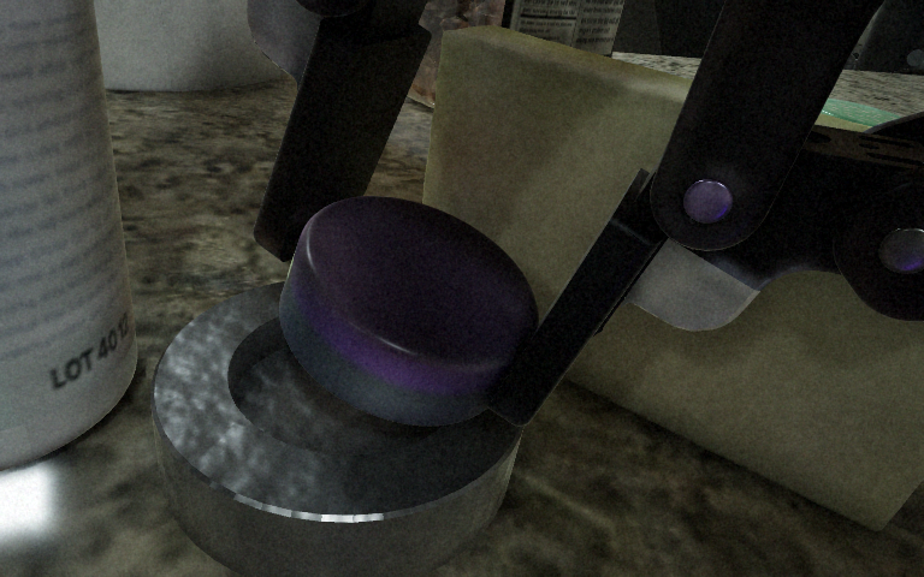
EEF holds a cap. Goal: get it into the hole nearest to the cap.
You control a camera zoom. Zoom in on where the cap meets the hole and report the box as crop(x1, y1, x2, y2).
crop(100, 67, 610, 577)
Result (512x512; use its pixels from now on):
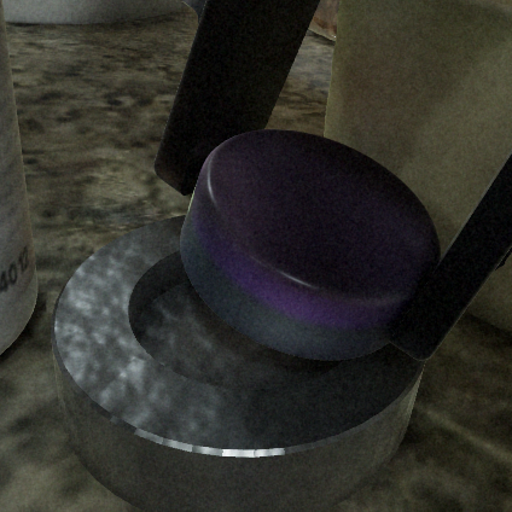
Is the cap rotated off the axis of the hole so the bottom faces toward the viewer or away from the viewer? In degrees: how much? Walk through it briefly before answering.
Bottom at (300, 263)
10 mm back along its center line: (321, 219)
If it were straight, that would be at (306, 212)
The difference has a component of 3.9 px toward the viewer
At about 3.29 px/mm, that's 3.9 / 3.29 = 1.2 mm
Its top leans asin(1.2 / 10) = 7° that way, so its bottom points away from the viewer
Final answer: 7° away
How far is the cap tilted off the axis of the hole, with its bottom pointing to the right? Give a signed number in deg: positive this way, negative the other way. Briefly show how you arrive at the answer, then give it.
Bottom at (300, 263)
10 mm back along its center line: (321, 219)
If it were straight, that would be at (306, 212)
The difference has a component of 15.0 px to the right
At about 6.38 px/mm, that's 15.0 / 6.38 = 2.4 mm
Its top leans asin(2.4 / 10) = 14° that way, so its bottom points to the left
Final answer: -14
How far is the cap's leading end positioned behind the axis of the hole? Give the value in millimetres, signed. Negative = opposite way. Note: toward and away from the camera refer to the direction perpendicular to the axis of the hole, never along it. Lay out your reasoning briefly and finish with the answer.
Bottom at (300, 263), hole at (251, 303)
Gap along the axis ≈ 12.0 mm
Pushed straight in, it lands at (292, 319)
Its miss has a component of 12.9 px toward the viewer
Scale that way ≈ 3.66 px/mm
Offset = 12.9 / 3.66 = 3.5 mm
Final answer: -3.5
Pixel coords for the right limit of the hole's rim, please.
(365, 313)
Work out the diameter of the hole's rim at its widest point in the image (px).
238
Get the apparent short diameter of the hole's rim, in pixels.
150
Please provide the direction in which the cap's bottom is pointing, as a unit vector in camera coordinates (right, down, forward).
[-0.39, 0.73, 0.57]
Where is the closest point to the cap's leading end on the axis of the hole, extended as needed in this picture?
(256, 247)
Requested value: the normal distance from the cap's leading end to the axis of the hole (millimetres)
8.3
